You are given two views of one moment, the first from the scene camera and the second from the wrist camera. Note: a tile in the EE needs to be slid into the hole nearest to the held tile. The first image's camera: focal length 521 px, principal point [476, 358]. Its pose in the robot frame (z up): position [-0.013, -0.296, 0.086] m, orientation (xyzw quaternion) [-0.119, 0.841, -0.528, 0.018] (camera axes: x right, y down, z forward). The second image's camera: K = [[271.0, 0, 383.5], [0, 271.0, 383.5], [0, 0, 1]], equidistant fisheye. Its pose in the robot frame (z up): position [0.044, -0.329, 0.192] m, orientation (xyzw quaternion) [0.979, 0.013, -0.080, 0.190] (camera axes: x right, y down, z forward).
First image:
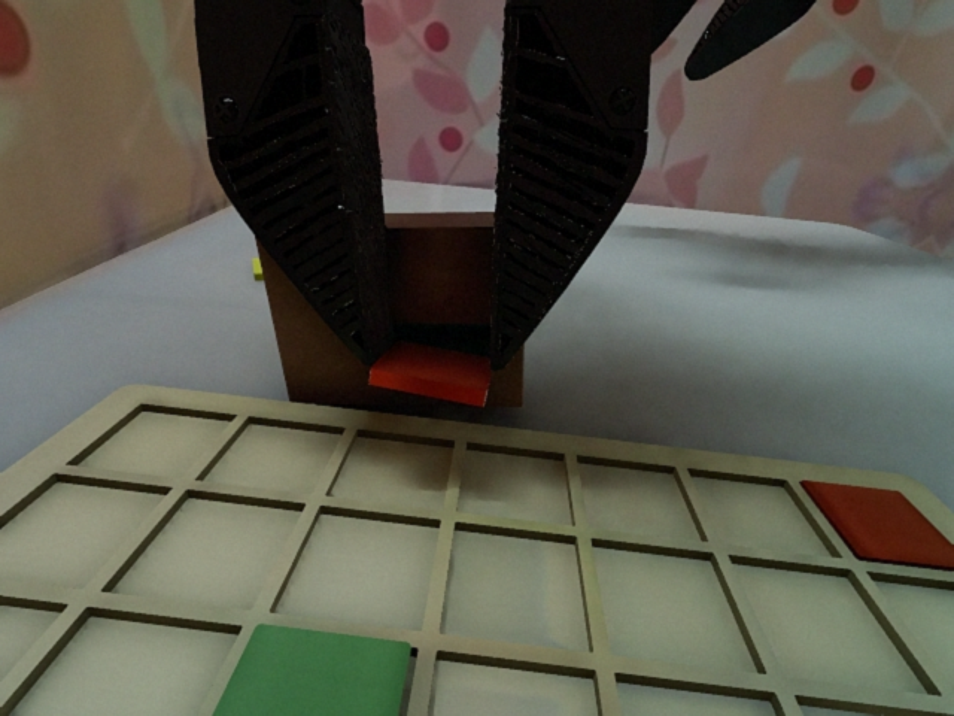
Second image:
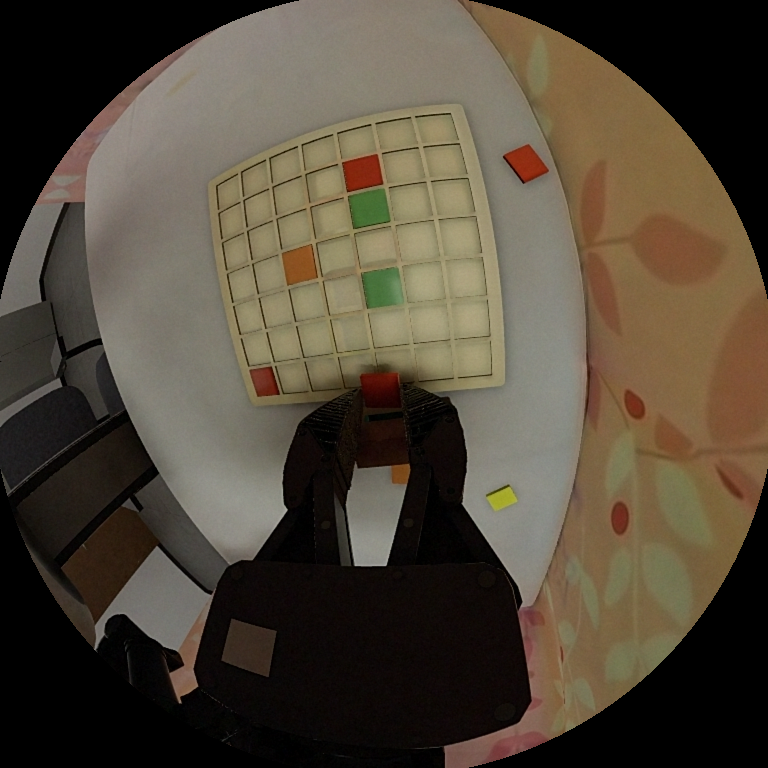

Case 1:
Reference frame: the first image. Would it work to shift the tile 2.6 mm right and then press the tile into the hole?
No. That move goes the wrong way. Tilt the tile's rear end 4° right and 9° away from the camera, pivoting on its leading end. Turn it 10° counterclockwise, as seen from its rear end. Move the tile 2.6 mm left. Then slide it straight in.
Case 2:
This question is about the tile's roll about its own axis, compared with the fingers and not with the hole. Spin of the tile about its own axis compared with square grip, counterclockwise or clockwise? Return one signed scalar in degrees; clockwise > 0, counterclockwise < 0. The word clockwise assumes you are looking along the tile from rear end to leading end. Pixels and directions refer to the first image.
10
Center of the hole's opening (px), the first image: [439, 341]
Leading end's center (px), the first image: [445, 355]
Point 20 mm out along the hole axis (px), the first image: [427, 375]
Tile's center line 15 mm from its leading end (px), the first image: [435, 373]
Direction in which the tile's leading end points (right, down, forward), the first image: [0.10, -0.27, 0.96]
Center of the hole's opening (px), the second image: [389, 415]
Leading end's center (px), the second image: [384, 406]
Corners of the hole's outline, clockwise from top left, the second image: [368, 415], [410, 410], [411, 416], [367, 421]
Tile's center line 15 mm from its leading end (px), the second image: [381, 387]
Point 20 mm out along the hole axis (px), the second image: [385, 389]
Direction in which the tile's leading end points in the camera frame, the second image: [0.14, 0.85, 0.51]
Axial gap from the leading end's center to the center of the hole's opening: 7.8 mm
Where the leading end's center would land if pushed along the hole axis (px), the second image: [385, 416]
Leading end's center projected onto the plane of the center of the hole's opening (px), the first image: [448, 343]
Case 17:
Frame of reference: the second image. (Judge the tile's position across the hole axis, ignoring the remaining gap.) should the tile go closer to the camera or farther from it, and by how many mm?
closer to the camera, 0.8 mm
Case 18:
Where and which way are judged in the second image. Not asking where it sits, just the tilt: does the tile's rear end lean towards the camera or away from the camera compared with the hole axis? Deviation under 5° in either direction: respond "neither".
Towards
